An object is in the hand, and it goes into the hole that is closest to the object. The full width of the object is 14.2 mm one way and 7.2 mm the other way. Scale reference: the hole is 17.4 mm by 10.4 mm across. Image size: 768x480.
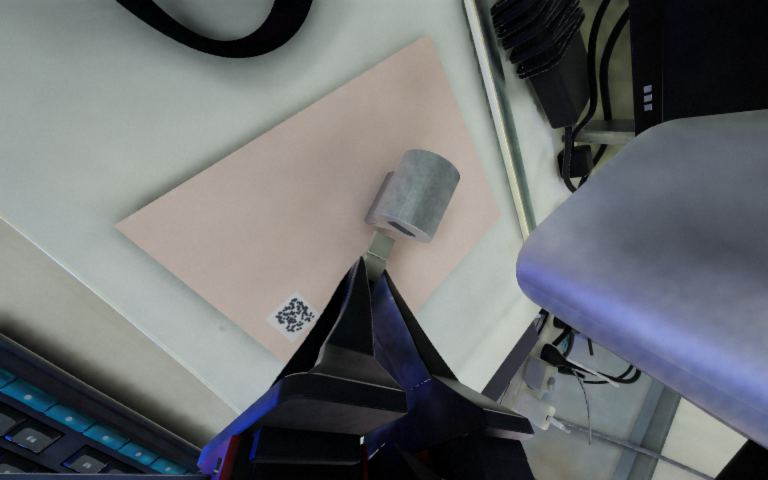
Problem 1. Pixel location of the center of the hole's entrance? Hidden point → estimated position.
(401, 229)
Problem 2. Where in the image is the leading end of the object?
(385, 235)
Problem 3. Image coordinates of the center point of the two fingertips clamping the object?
(368, 270)
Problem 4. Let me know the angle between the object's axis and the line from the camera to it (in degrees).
81°
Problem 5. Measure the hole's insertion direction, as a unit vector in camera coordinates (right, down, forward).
[0.43, -0.89, 0.13]
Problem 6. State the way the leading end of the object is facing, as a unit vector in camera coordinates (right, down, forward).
[0.41, -0.90, 0.14]
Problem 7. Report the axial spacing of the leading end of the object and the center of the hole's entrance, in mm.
6.9 mm
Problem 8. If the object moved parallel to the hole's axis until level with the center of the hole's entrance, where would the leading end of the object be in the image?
(390, 223)
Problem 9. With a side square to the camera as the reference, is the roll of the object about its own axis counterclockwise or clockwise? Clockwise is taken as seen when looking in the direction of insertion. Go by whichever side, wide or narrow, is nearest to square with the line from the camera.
clockwise
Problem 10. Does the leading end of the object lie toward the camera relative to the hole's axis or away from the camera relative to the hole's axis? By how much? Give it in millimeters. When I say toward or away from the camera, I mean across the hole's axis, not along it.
Unclear from this view: probably between 10.0 mm toward and 2.0 mm away. I'd look again from closer, or from another side.
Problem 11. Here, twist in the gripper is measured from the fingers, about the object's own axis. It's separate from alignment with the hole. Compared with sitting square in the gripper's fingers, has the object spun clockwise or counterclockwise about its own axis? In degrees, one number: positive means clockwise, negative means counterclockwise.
-7
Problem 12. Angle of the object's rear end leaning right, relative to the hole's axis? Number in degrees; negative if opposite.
1
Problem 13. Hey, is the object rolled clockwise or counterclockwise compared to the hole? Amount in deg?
counterclockwise, 12°
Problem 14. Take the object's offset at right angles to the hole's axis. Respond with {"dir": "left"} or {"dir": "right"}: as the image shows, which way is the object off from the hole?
{"dir": "left"}
